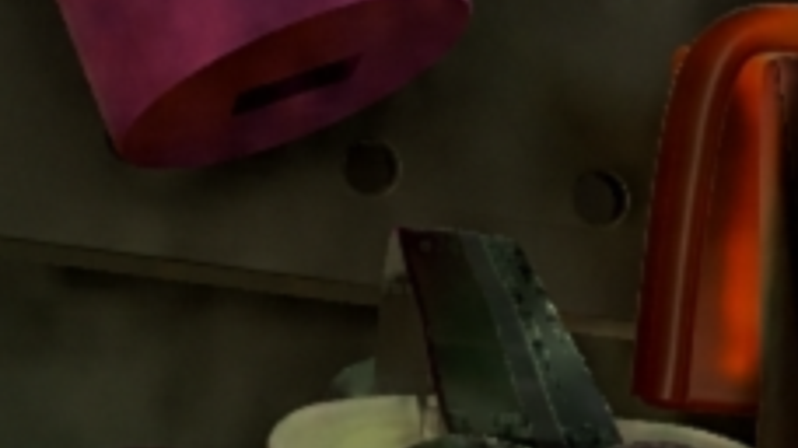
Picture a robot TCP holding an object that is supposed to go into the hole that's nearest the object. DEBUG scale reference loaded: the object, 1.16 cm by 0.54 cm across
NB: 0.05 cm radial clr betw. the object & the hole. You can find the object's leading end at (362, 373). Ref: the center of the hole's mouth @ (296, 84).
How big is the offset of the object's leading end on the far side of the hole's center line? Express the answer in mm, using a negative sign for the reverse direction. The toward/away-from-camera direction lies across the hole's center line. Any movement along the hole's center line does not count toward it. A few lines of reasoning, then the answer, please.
Leading end at (362, 373), hole at (296, 84)
Gap along the axis ≈ 27.2 mm
Pushed straight in, it lands at (246, 99)
Its miss has a component of 6.8 px towards the camera
Scale that way ≈ 3.1 px/mm
Offset = 6.8 / 3.1 = 2.2 mm
=> -2.2
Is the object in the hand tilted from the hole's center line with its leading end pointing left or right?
left
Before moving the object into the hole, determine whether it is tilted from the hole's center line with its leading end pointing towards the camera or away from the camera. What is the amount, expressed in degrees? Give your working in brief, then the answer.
If it were straight, the object would be seen about 81° from end-on
It's seen about 67° from end-on
Its tail end leans 81 - 67 = 14° towards the camera, so its leading end points away from the camera
=> away, 14°
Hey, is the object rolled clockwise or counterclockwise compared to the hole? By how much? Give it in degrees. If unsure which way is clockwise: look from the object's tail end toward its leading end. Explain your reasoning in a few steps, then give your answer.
Across its leading end, its midline runs from (313, 392) to (409, 354)
Matched to the hole, that would run from (312, 396) to (410, 350)
So it's rolled about 7° clockwise
=> clockwise, 7°
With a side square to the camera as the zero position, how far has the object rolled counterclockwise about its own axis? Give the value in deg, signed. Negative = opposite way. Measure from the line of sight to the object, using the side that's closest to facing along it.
-25
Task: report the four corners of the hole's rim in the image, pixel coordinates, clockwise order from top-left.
(238, 93), (365, 51), (352, 77), (229, 117)
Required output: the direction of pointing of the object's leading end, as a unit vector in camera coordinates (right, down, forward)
[-0.44, -0.70, 0.57]
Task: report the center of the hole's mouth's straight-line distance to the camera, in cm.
19.0 cm
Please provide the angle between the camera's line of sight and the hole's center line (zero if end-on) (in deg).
73°
